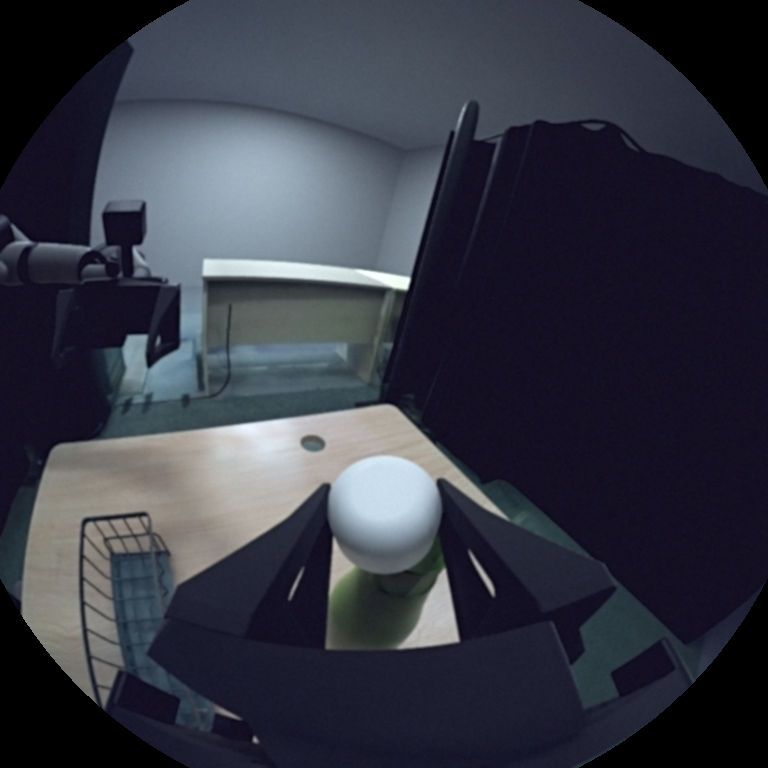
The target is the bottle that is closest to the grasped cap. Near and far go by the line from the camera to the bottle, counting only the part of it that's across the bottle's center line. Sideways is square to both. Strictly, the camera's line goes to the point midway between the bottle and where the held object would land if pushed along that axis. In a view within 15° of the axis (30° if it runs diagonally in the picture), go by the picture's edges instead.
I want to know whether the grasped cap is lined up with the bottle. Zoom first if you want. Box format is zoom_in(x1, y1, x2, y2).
zoom_in(200, 400, 480, 680)
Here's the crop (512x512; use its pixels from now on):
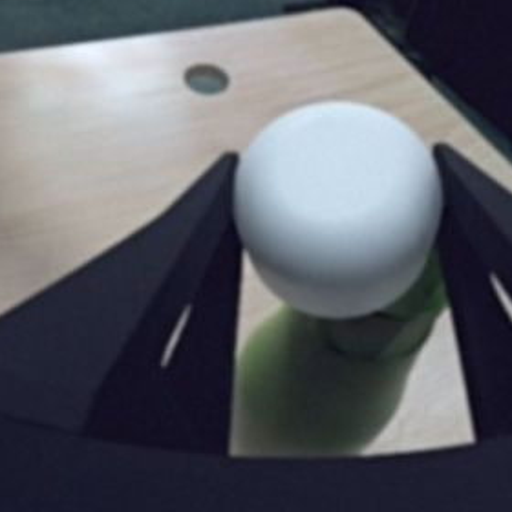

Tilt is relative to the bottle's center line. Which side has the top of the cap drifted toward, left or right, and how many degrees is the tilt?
Left, 8°

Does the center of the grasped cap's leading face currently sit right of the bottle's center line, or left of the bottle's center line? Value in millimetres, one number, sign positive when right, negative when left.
-16

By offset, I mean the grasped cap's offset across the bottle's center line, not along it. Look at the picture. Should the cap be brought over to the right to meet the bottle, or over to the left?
right

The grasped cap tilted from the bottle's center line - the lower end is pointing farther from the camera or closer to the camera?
Farther
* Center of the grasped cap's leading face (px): (337, 231)
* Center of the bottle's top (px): (396, 257)
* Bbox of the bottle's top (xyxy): [323, 199, 464, 321]
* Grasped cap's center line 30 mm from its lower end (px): (338, 167)
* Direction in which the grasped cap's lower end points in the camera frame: [0.00, 0.79, 0.62]
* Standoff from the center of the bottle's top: 8 mm
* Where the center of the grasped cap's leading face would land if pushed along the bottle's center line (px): (330, 249)
